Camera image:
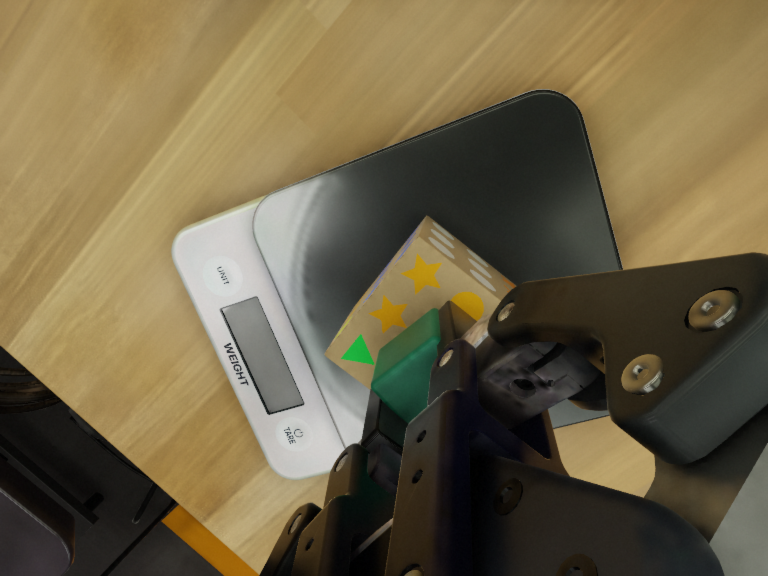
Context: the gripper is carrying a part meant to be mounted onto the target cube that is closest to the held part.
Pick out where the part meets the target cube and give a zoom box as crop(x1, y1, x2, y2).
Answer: crop(210, 110, 650, 550)
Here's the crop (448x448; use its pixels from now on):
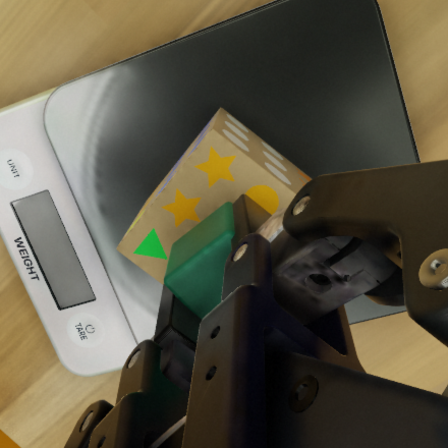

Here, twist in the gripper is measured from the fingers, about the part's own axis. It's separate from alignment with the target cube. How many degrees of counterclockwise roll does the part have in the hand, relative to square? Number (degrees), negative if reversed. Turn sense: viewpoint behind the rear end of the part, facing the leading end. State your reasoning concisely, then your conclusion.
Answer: Across its leading end, its midline runs from [195, 271] to [255, 226]
Square in the fingers, that would run from [199, 275] to [250, 222]
So it's rolled about 9° clockwise
Answer: -9

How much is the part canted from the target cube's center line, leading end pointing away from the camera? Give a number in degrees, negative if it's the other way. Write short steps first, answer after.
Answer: Leading end at [224, 249]
10 mm back along its center line: [224, 263]
If it were straight, that would be at [223, 262]
The difference has a component of 1.1 px away from the camera
At about 2.97 px/mm, that's 1.1 / 2.97 = 0.4 mm
Its rear end leans asin(0.4 / 10) = 2° that way, so its leading end points toward the camera
Answer: -2

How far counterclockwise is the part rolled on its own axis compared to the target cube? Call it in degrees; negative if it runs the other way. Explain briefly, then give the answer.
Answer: Across its leading end, its midline runs from [195, 271] to [255, 226]
Matched to the target cube, that would run from [200, 276] to [249, 221]
So it's rolled about 11° clockwise
Answer: -11

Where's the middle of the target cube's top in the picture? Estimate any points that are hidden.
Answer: [225, 241]

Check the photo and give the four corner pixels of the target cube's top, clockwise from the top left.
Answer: [212, 127], [345, 232], [237, 342], [114, 249]

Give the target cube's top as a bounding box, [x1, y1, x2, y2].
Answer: [114, 127, 345, 342]

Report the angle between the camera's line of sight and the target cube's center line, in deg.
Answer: 23°

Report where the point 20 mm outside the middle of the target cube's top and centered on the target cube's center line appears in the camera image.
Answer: [223, 266]

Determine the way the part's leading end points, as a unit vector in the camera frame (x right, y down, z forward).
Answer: [0.09, -0.31, 0.95]

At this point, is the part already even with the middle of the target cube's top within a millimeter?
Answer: no

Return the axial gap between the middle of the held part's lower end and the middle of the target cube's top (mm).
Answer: 6.9 mm

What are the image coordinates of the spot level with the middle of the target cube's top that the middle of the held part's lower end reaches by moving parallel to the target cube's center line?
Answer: [225, 241]
